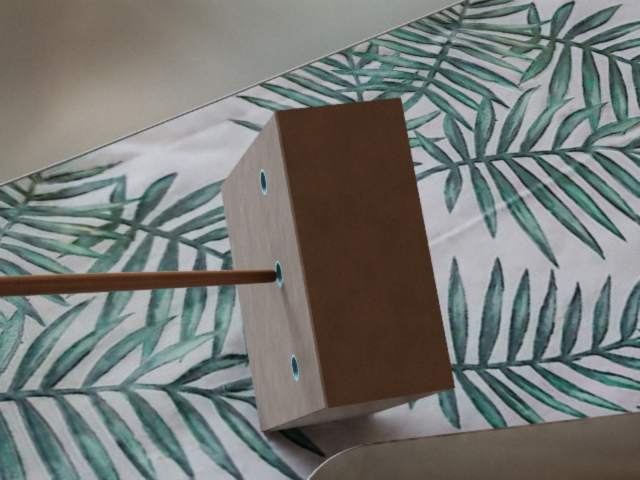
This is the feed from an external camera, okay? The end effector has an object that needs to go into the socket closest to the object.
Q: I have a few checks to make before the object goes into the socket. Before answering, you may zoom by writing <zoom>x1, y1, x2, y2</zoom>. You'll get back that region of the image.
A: <zoom>170, 220, 290, 340</zoom>
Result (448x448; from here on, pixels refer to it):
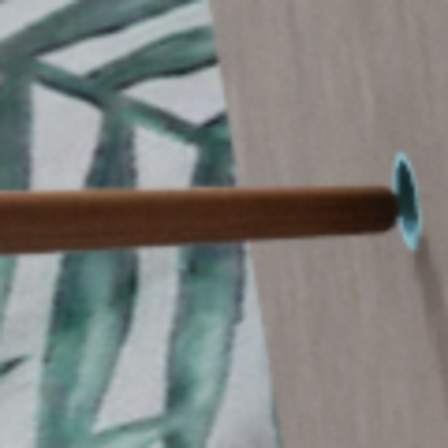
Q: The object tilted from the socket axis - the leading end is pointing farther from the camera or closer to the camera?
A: Farther
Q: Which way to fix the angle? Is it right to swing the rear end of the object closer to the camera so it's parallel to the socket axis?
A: No
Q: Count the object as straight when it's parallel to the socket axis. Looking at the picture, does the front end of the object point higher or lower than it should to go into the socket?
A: lower
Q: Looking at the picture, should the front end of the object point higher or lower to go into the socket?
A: higher
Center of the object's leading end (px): (394, 208)
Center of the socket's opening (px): (406, 201)
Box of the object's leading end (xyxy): [384, 184, 405, 233]
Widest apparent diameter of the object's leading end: 48 px
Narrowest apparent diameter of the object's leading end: 21 px
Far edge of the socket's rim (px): (397, 202)
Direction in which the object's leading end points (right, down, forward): [0.89, -0.02, 0.46]
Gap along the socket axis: 1.1 mm
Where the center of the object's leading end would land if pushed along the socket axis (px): (408, 206)
